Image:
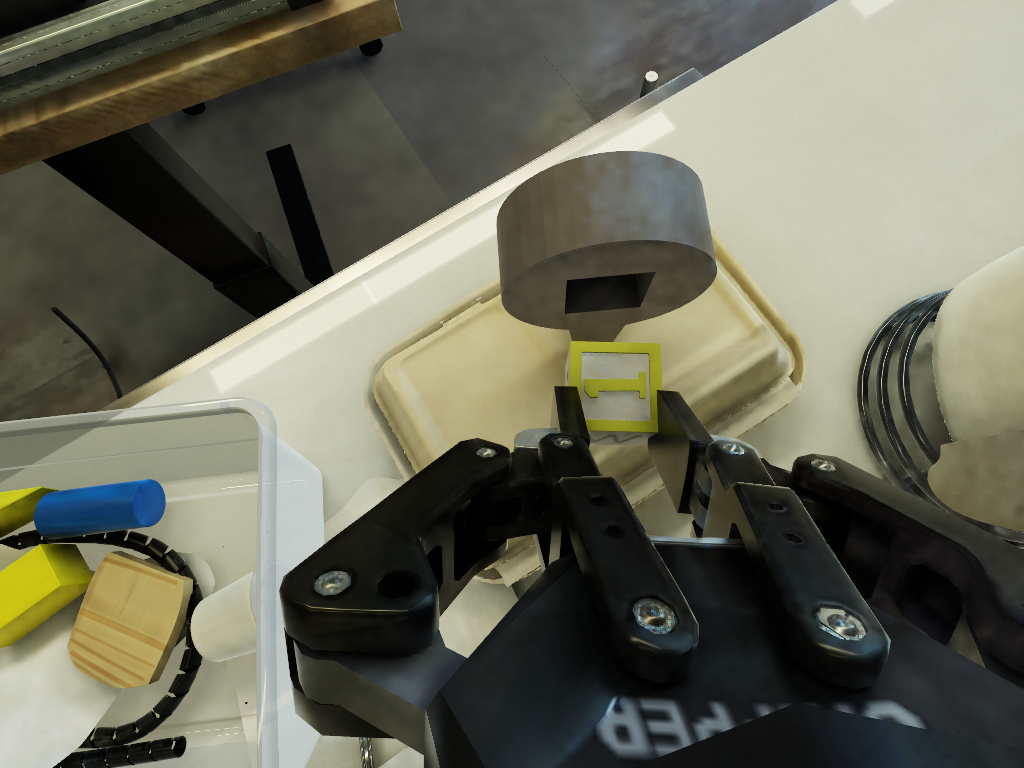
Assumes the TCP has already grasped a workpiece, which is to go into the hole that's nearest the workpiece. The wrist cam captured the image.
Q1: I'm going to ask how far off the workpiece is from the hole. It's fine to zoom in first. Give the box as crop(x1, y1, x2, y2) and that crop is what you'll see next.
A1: crop(430, 180, 780, 530)
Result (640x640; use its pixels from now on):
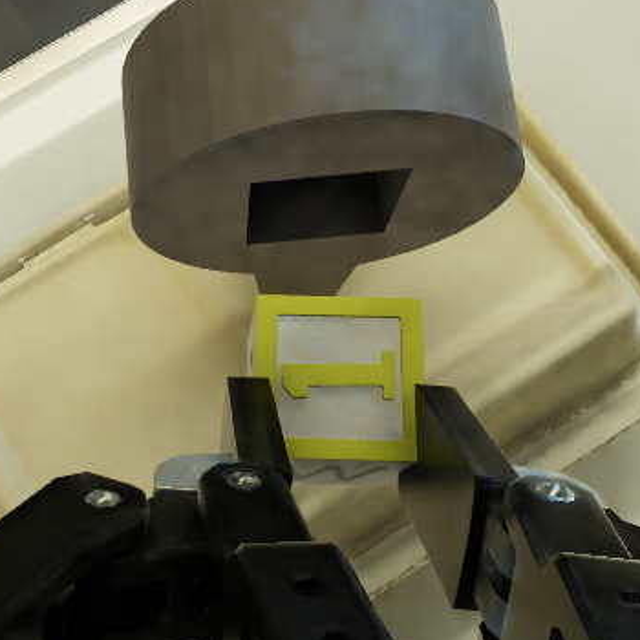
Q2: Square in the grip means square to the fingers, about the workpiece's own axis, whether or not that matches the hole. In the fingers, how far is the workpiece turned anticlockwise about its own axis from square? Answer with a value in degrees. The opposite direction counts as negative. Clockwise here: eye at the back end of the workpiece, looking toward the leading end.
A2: 3
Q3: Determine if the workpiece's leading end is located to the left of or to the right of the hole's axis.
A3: Left
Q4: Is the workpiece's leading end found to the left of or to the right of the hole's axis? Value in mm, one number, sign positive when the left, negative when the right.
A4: 2
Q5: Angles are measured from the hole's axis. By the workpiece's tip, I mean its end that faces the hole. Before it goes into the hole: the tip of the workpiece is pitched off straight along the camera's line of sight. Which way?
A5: Away from the lens
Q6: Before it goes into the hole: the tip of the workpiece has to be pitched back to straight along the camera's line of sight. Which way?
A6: Toward the lens
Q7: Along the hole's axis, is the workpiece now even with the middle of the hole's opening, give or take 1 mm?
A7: No
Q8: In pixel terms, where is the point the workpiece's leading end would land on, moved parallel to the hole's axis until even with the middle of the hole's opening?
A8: [310, 185]
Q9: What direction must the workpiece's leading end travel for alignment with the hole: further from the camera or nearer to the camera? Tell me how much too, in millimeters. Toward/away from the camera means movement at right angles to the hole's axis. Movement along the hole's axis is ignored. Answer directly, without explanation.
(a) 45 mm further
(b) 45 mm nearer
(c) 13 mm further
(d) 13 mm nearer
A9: c
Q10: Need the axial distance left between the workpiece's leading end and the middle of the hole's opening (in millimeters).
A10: 28
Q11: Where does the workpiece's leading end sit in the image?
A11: [326, 322]
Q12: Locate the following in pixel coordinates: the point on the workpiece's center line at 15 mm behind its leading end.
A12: [327, 398]
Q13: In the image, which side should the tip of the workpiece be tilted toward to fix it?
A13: Left
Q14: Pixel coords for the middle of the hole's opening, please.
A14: [322, 209]
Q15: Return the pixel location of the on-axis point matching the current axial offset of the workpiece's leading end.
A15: [337, 338]
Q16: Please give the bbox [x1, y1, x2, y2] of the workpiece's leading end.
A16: [246, 294, 421, 346]
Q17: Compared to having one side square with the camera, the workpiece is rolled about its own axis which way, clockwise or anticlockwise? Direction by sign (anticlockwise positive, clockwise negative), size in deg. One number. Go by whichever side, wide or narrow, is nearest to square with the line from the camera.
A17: -8
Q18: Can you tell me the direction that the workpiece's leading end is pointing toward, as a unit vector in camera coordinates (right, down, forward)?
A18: [0.04, -0.97, 0.25]
